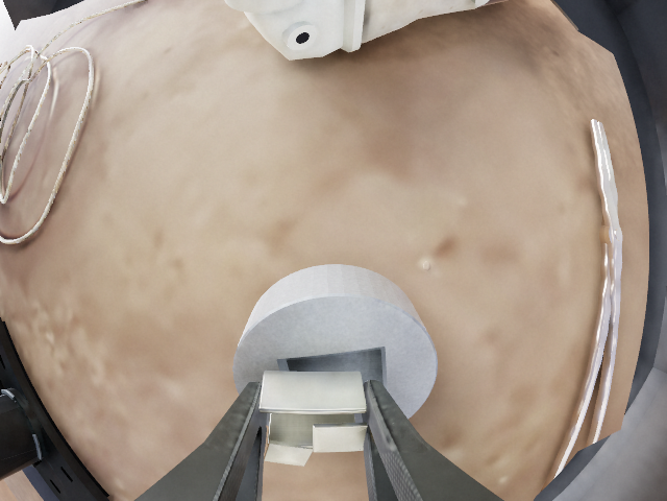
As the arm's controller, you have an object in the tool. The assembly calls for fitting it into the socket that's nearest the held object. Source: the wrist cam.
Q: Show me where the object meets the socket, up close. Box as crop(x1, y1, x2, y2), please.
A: crop(160, 230, 430, 500)
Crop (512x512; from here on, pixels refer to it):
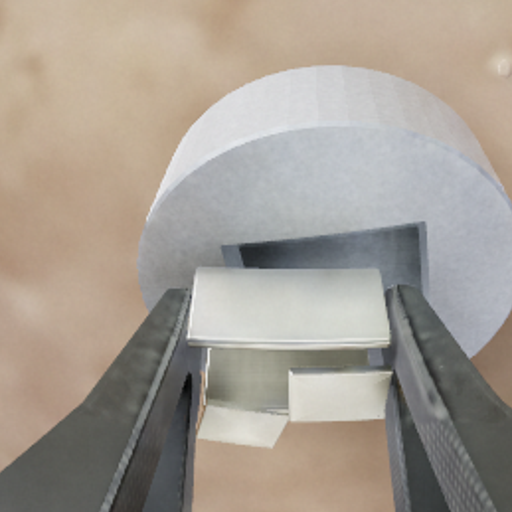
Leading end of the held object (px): (287, 303)
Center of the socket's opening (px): (333, 297)
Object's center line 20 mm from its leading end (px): (288, 393)
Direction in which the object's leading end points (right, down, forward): [-0.06, -0.45, 0.89]
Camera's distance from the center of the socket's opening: 11.4 cm
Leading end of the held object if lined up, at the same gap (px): (333, 305)
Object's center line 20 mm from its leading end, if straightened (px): (284, 384)
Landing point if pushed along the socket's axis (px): (287, 295)
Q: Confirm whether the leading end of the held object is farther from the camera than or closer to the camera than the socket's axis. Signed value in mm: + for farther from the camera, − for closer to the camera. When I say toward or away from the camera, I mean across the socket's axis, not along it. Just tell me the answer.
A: -0.5
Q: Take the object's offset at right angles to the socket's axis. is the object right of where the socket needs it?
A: no
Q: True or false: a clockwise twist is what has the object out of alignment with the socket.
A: True
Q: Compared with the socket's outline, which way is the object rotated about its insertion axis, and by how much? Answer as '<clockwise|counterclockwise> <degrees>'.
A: clockwise 10
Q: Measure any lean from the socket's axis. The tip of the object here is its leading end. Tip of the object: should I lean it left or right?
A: Right.
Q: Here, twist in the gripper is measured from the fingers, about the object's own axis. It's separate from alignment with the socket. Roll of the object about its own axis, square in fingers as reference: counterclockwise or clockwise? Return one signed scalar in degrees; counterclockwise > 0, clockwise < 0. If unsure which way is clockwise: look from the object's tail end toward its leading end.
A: 0
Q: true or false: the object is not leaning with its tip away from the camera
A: true
